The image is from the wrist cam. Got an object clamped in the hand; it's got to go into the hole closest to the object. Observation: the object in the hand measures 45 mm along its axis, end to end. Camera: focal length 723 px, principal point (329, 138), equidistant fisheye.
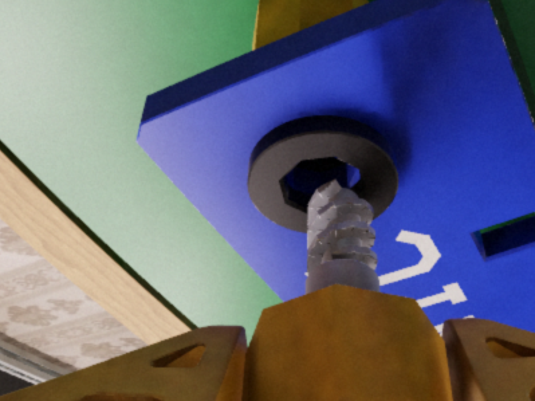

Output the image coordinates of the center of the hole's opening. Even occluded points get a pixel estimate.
(322, 187)
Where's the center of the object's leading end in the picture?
(339, 200)
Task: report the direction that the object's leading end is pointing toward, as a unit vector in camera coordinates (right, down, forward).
[-0.01, -0.60, 0.80]
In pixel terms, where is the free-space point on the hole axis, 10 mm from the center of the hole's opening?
(324, 237)
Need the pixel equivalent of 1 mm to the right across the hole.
6.3
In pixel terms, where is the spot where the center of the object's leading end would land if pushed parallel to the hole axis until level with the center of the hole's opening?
(339, 193)
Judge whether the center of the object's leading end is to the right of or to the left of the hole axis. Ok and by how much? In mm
2.6 mm right
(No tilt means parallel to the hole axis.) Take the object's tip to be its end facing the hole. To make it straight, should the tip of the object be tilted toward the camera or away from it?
The tip should be tilted 6° toward the camera.
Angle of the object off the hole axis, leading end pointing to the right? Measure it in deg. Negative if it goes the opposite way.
1
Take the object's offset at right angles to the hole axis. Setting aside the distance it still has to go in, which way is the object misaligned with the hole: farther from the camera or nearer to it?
Farther
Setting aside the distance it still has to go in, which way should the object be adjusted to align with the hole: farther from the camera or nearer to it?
Nearer
